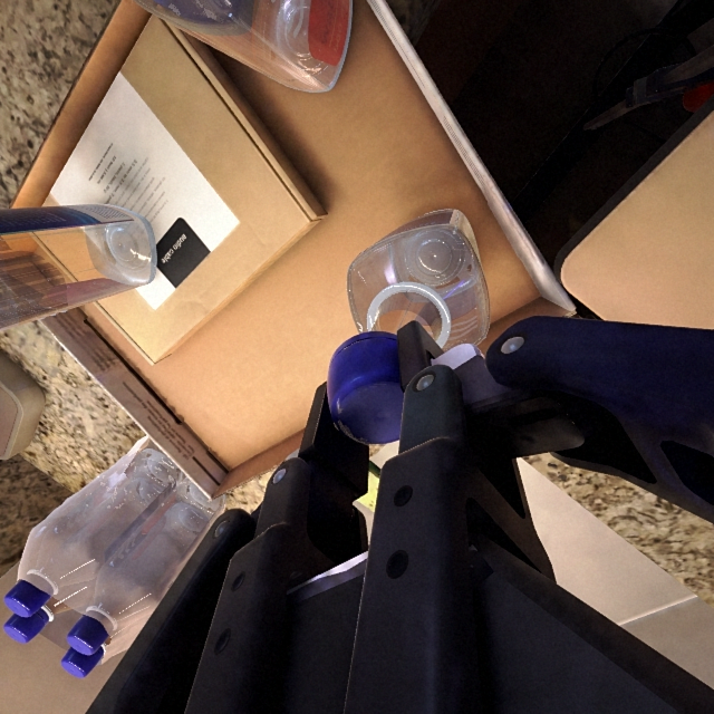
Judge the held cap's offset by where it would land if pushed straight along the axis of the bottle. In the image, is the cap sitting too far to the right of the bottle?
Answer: No
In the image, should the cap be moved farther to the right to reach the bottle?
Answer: Yes
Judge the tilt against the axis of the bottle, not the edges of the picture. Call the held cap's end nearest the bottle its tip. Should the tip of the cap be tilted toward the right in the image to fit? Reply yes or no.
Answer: yes
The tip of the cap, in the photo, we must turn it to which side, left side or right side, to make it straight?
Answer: right
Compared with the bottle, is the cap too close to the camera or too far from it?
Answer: Too far
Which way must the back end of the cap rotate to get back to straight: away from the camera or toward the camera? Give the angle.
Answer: Toward the camera, 5°
